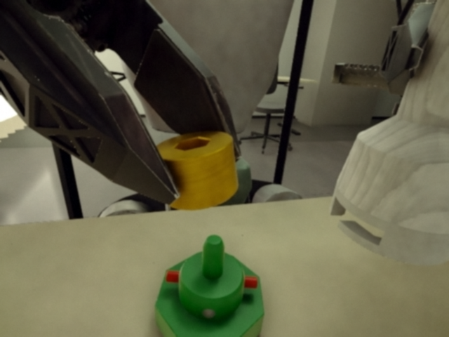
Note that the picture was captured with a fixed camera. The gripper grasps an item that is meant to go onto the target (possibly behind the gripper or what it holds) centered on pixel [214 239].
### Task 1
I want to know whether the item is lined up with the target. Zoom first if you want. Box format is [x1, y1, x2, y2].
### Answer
[120, 110, 280, 270]
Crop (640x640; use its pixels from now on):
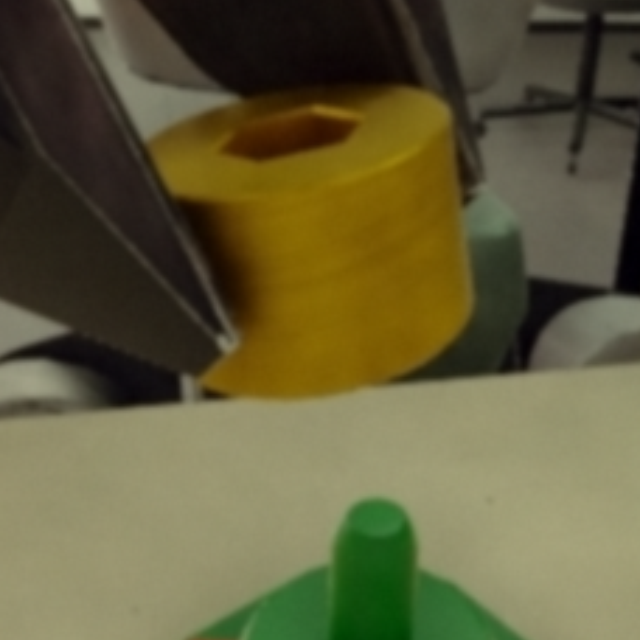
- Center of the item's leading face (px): (325, 316)
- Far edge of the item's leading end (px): (331, 251)
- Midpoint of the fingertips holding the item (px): (351, 283)
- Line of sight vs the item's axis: 61.7°
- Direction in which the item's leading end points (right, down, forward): [0.13, 0.90, 0.41]
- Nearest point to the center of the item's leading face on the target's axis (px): (389, 307)
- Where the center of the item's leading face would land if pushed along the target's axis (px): (319, 529)

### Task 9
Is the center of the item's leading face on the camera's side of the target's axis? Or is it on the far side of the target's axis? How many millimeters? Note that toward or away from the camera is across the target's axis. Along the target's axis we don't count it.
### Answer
Camera's side, 2.1 mm

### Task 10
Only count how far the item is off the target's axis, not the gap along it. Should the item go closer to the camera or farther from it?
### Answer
Farther

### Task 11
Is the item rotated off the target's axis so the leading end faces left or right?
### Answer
Right

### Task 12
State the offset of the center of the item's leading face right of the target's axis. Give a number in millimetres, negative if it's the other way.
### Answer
-5.6
